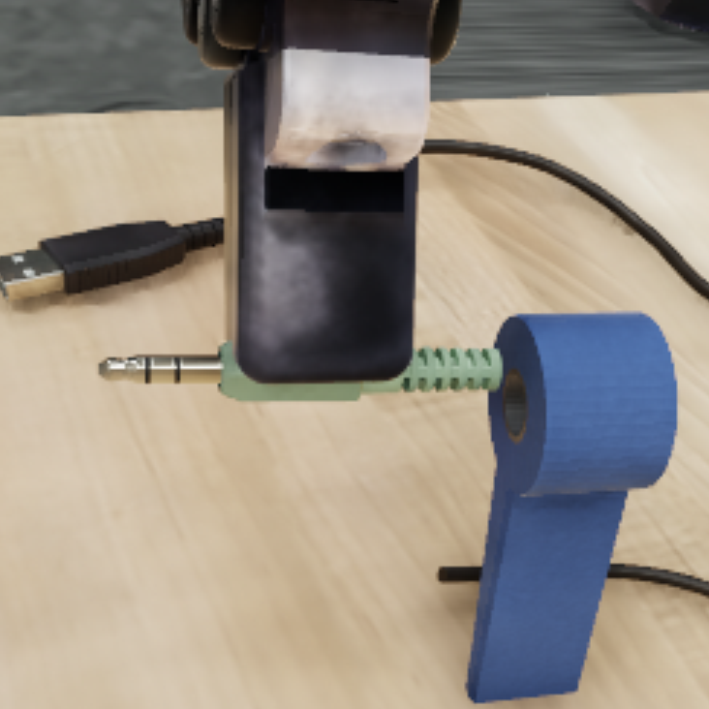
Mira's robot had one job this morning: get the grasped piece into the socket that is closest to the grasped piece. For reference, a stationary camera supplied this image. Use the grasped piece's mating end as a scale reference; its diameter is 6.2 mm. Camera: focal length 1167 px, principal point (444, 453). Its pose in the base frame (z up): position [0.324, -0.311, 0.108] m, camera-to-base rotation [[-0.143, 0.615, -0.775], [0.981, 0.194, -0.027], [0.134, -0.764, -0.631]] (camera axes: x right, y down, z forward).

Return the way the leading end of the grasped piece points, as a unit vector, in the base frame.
[-0.38, 0.92, -0.04]
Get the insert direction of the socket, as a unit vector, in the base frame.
[-0.37, 0.93, 0.00]
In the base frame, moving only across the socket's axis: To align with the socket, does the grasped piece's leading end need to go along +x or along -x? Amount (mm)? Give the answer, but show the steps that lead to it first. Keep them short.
Move toward the bottom of the picture ≈ 5.0 mm, along [0.57, 0.23, -0.79]
Move to the far side ≈ 1.6 mm, along [-0.73, -0.30, -0.61]
x: 5.0 × 0.57 + 1.6 × -0.73 = 1.7 mm
So: +x, 1.7 mm
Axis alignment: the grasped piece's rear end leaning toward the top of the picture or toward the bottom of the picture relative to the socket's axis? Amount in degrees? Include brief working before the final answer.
Leading end at (495, 369)
50 mm back along its center line: (106, 369)
If it were straight, that would be at (107, 382)
The difference has a component of 12.3 px toward the top of the picture
At about 8.22 px/mm, that's 12.3 / 8.22 = 1.5 mm
Its rear end leans asin(1.5 / 50) = 2° that way, so its leading end points toward the bottom of the picture
So: up, 2°
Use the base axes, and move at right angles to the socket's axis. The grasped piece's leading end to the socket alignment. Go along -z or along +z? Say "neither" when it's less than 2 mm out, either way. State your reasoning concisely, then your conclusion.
Move toward the bottom of the picture ≈ 5.0 mm, along [0.57, 0.23, -0.79]
Move to the far side ≈ 1.6 mm, along [-0.73, -0.30, -0.61]
z: 5.0 × -0.79 + 1.6 × -0.61 = -4.9 mm
So: -z
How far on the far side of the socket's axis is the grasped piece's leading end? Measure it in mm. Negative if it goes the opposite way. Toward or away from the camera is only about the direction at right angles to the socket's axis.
-1.6
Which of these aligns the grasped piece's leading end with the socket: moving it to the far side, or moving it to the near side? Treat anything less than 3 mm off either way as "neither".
neither
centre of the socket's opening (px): (514, 405)
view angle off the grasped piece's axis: 70°
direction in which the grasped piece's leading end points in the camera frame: [0.95, -0.02, 0.30]
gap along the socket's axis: 3.2 mm
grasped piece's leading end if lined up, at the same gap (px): (492, 406)
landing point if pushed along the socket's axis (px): (517, 368)
